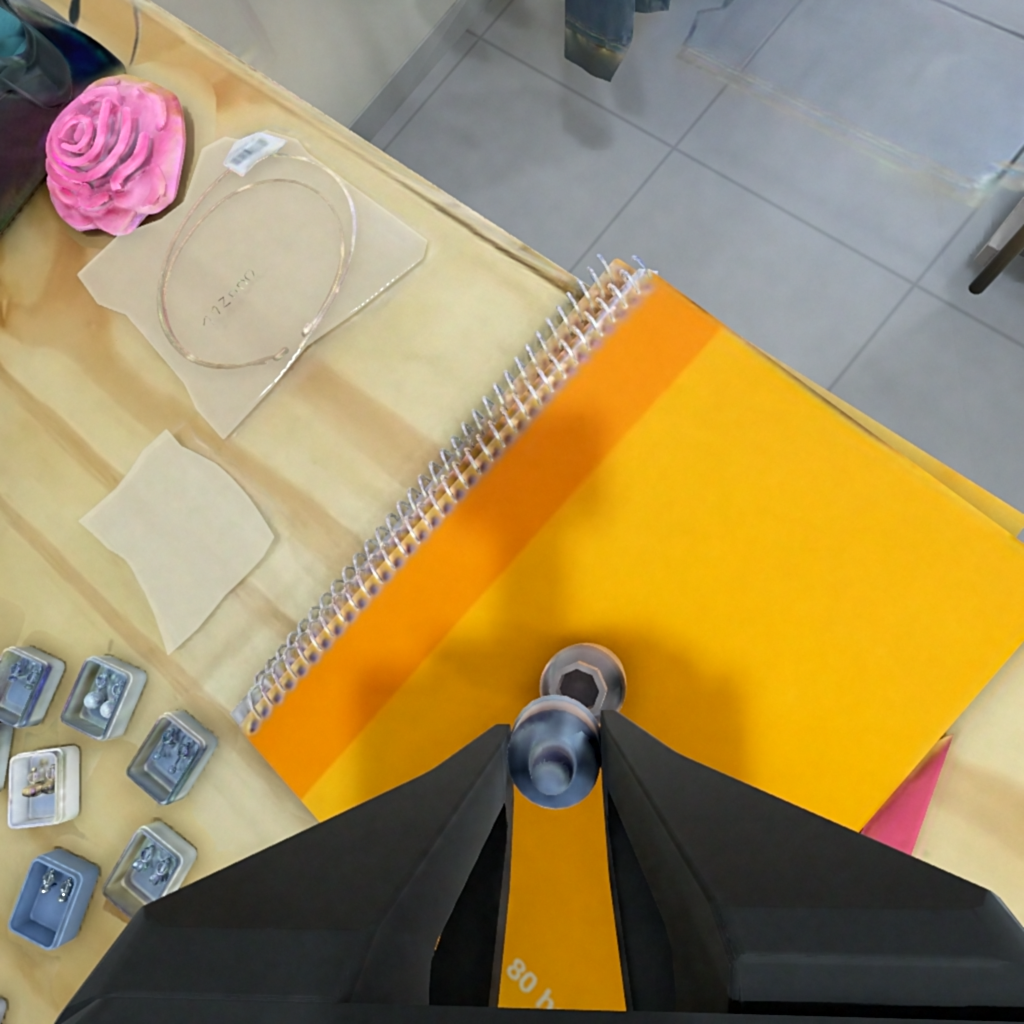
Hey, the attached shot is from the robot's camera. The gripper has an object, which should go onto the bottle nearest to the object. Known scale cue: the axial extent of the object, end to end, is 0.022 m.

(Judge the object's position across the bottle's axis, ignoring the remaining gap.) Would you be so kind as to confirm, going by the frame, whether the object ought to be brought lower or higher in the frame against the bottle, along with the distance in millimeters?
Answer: Higher, 6.9 mm
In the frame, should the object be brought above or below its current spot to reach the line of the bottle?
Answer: Above
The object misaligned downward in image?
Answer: Yes
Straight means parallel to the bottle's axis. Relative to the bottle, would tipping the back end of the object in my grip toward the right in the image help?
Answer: No
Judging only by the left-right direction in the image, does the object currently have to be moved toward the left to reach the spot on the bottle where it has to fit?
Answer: No
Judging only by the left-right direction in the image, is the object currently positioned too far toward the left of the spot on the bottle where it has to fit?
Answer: Yes
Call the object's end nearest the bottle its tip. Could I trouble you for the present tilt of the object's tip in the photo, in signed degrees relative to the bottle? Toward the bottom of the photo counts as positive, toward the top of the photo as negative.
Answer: -4°
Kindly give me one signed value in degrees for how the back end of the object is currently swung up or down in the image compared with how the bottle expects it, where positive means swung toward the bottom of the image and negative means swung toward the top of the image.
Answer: +4°
